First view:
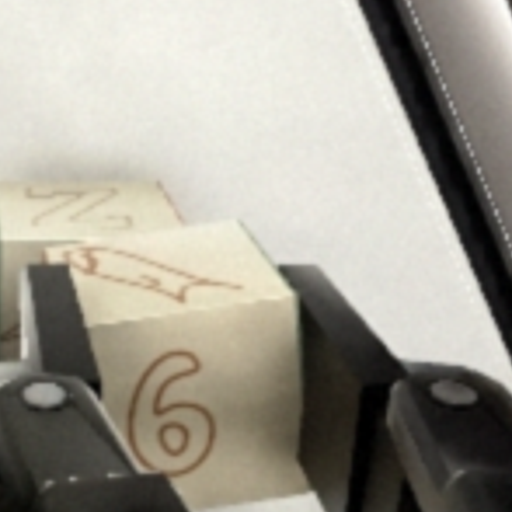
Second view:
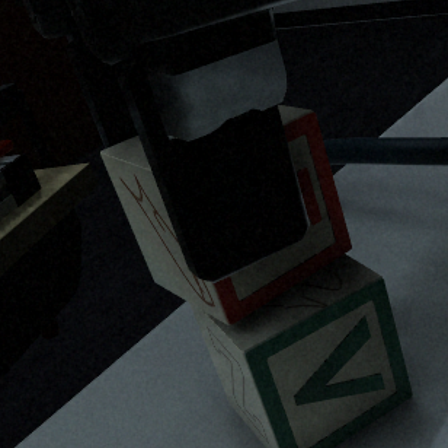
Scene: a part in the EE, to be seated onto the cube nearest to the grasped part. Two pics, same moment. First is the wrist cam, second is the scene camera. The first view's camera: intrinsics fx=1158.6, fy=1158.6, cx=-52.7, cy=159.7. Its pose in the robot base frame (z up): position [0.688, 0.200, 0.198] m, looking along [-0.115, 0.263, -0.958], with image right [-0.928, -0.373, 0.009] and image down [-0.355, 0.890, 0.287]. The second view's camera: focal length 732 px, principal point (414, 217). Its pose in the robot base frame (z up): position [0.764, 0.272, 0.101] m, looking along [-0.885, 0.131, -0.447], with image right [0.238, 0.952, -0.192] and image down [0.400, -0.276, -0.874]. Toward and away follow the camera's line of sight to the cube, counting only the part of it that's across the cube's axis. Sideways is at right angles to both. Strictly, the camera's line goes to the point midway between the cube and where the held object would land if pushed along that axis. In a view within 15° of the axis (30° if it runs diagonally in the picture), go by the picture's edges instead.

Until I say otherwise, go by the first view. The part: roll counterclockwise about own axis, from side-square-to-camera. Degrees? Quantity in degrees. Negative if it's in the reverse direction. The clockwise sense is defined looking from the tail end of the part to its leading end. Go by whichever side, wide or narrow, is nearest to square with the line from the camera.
-15.3
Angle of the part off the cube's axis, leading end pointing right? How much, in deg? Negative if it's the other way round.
-0.3
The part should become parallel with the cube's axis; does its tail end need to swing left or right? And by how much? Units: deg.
Left, 0.3°
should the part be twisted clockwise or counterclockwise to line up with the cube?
clockwise
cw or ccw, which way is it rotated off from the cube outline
ccw
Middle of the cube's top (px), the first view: (92, 326)
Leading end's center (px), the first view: (150, 320)
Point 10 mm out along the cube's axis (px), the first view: (101, 354)
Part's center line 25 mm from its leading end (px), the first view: (183, 397)
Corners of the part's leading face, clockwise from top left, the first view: (41, 247), (239, 217), (254, 390), (65, 418)
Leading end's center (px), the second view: (252, 266)
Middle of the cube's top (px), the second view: (280, 284)
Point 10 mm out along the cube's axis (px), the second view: (266, 240)
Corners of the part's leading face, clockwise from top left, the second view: (153, 282), (269, 218), (353, 249), (229, 327)
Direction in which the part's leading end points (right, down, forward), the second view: [0.20, 0.87, 0.44]
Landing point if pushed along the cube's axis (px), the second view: (254, 273)
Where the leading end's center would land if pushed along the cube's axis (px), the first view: (148, 316)
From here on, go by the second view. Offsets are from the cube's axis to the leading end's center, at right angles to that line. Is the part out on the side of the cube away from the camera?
Yes
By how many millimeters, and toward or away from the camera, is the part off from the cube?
7.9 mm away from the camera.
